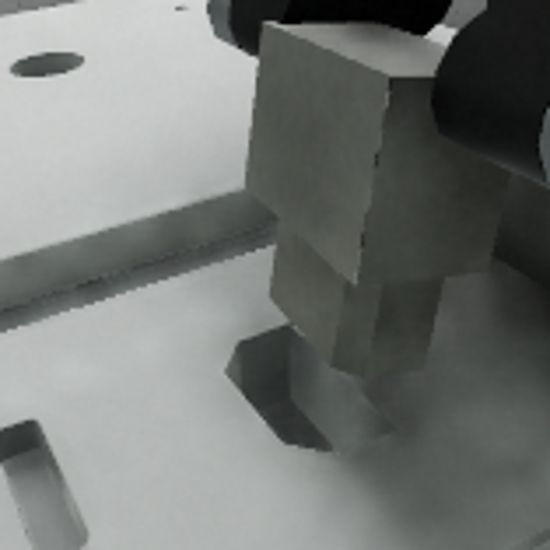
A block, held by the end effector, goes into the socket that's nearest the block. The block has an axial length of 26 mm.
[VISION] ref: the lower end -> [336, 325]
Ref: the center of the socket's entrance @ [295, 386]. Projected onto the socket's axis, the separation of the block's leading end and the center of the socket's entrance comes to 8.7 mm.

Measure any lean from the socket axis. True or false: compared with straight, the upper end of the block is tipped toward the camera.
False

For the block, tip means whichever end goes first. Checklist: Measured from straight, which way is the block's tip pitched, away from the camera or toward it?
The tip is pitched 8° toward the camera.

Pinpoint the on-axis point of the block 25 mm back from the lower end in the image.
[381, 60]

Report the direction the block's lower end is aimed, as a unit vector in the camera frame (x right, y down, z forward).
[-0.07, 0.93, 0.36]

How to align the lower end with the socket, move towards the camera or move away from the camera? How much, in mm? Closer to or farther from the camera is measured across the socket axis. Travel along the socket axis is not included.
Away, 1.1 mm

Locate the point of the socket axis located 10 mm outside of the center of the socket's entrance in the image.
[295, 305]

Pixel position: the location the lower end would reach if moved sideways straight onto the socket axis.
[295, 316]

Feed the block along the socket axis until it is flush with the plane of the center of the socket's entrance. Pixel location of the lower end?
[334, 396]

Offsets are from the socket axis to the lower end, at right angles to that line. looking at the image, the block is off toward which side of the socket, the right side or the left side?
the right side

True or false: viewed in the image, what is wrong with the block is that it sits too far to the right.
True

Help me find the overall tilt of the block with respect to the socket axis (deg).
11 deg
